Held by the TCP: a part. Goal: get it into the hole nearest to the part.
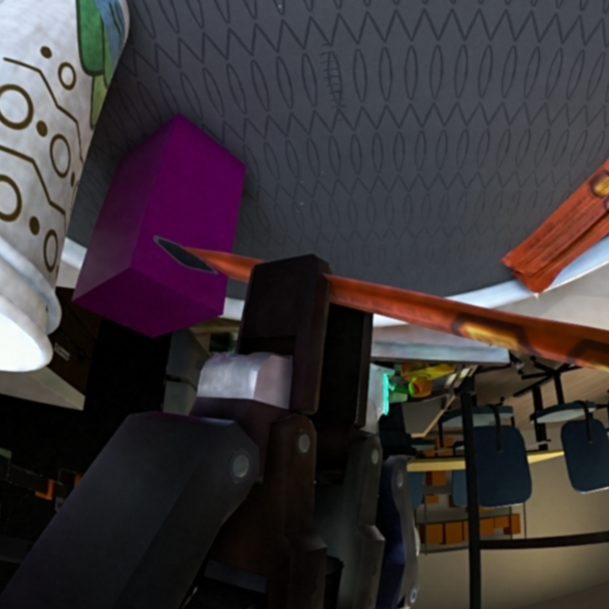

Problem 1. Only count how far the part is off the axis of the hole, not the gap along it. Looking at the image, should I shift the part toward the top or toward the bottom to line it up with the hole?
Shift it toward the top of the image.

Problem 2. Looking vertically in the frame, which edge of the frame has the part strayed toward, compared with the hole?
The bottom edge

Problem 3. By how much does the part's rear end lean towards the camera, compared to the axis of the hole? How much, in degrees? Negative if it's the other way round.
14

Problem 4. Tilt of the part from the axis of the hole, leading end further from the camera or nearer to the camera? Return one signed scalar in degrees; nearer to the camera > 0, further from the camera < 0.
-14

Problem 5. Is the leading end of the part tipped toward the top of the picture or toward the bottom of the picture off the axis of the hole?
up

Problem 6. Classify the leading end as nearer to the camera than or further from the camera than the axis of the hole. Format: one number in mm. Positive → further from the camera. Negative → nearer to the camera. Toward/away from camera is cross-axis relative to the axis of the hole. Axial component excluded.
-7.0

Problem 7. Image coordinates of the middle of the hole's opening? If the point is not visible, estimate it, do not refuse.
(186, 258)

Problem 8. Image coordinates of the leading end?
(207, 263)

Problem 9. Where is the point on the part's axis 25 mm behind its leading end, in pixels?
(255, 274)

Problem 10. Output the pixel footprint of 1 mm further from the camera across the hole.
1.9

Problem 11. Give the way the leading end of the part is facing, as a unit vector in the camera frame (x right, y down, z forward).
[-0.79, -0.15, 0.60]

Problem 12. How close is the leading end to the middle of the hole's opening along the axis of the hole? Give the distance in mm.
15.9 mm

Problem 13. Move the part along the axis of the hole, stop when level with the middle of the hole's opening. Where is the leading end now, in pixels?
(179, 275)

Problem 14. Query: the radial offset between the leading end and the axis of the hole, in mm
8.5
